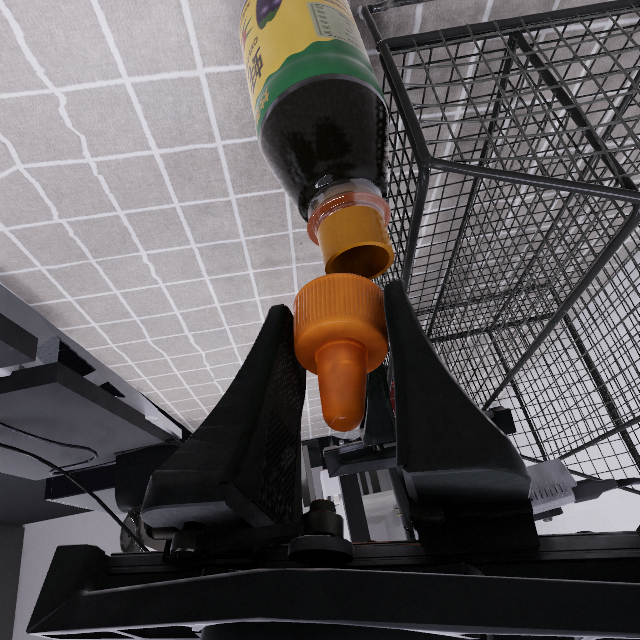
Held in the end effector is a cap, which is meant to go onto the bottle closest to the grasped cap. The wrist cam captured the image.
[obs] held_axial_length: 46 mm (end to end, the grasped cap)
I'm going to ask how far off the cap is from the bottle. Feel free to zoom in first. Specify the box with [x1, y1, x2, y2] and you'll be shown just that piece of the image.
[160, 180, 490, 510]
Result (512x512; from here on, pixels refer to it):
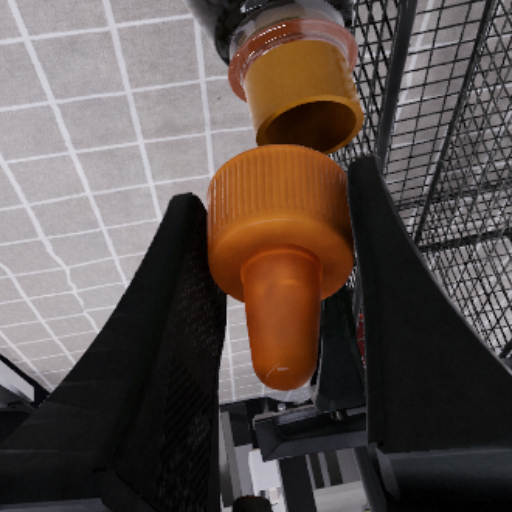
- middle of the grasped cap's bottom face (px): [279, 197]
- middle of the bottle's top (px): [310, 130]
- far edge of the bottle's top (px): [315, 158]
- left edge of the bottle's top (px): [256, 144]
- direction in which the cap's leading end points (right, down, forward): [0.00, -0.73, 0.69]
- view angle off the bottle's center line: 57°
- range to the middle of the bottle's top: 16.4 cm
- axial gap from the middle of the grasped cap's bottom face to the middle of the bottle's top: 14.6 mm
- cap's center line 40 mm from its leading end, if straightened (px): [320, 374]
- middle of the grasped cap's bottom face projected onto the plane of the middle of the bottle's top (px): [266, 143]
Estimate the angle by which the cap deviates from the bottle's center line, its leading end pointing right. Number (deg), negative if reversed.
7
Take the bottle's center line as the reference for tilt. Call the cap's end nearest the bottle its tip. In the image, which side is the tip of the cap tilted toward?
Right
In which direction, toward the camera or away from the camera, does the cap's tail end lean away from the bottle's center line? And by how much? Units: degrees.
toward, 17°
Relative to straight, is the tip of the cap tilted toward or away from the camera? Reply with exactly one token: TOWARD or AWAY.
AWAY
